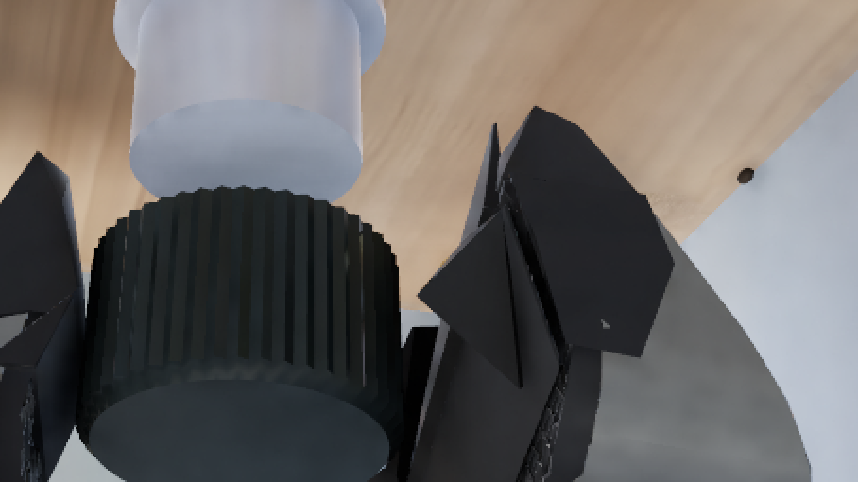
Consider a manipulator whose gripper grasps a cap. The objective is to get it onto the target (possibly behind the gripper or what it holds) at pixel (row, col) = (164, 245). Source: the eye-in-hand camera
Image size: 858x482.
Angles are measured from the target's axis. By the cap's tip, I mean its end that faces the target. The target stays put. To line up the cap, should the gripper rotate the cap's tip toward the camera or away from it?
Rotate the tip 4° toward the camera.
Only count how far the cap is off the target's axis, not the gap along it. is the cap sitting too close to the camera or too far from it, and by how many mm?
too close to the camera, 5.1 mm
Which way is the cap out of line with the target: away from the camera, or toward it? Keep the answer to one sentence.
It is out of line toward the camera.
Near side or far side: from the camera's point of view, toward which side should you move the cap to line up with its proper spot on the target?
Far side
